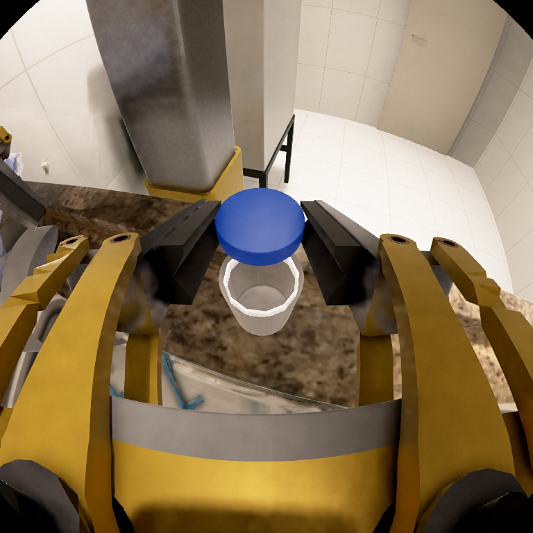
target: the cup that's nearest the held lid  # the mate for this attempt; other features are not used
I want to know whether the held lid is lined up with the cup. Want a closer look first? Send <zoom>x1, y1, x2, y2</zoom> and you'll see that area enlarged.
<zoom>140, 130, 380, 370</zoom>
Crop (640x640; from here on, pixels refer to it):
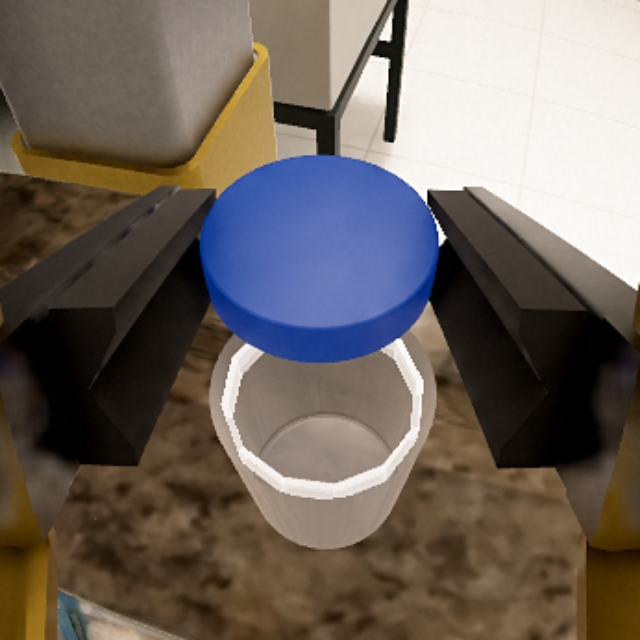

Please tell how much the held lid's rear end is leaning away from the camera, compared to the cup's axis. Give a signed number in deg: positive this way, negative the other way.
3

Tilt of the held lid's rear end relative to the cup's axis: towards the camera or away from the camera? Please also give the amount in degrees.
3° away

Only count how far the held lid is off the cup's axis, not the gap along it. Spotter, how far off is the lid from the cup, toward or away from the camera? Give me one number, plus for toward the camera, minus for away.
-23.7 mm

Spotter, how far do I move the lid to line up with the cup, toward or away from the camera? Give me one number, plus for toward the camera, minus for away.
+23.7 mm
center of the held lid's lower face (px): (319, 265)
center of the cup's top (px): (322, 392)
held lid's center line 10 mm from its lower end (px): (319, 231)
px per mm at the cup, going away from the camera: 4.7
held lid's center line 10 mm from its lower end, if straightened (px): (318, 233)
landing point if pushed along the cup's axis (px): (320, 291)
